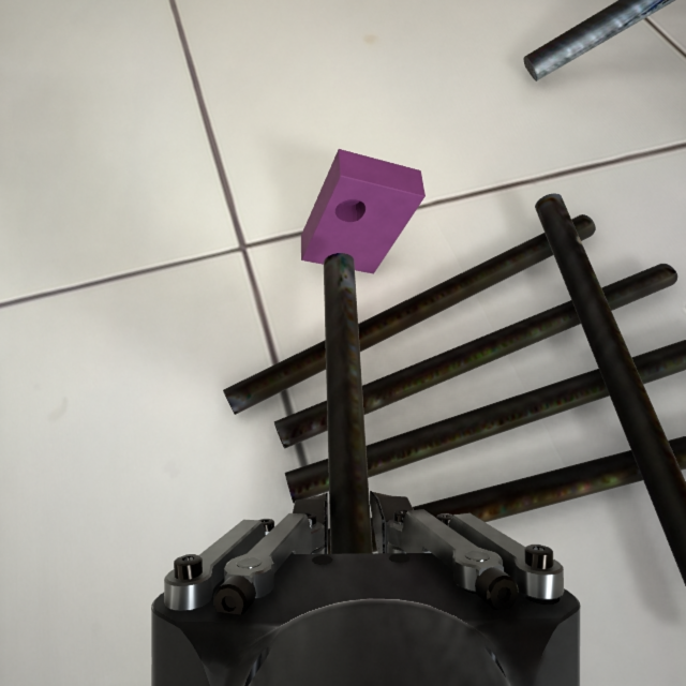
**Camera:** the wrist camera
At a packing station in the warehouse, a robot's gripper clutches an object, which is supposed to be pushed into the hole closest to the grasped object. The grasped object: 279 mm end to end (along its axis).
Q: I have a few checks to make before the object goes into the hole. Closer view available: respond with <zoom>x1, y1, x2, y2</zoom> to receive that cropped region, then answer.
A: <zoom>200, 160, 400, 360</zoom>
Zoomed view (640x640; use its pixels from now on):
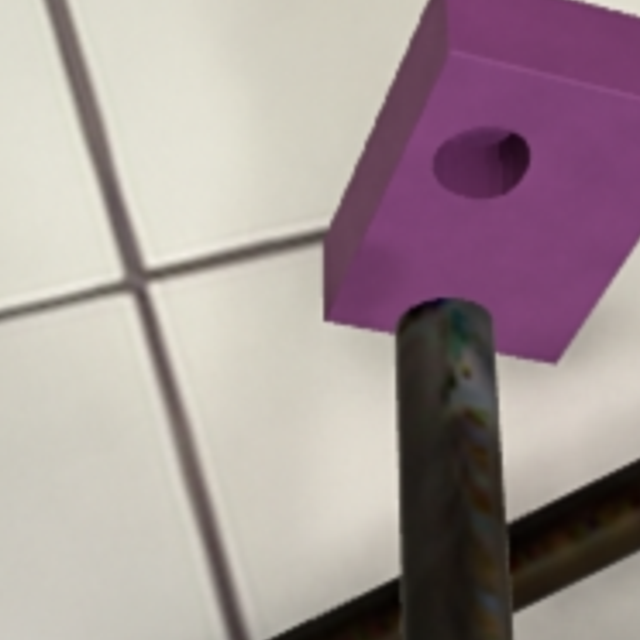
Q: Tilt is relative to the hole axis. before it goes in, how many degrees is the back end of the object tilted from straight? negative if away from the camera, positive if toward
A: +3°
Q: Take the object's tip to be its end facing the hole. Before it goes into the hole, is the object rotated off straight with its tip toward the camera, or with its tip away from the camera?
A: It's rotated with its tip away from the camera.
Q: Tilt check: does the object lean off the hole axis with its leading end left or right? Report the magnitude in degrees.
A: Right, 1 degree
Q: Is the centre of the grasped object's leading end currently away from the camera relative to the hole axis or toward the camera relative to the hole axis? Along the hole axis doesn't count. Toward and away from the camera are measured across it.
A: Away
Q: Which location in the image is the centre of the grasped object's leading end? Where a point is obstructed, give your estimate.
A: [446, 331]
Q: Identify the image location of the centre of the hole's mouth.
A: [483, 163]
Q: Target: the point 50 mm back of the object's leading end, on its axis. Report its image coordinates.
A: [456, 562]
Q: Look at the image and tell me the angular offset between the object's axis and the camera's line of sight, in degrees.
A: 48 degrees
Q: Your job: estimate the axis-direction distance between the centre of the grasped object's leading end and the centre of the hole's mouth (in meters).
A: 0.0354 m
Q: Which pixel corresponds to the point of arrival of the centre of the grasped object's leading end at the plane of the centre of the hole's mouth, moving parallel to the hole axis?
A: [437, 184]
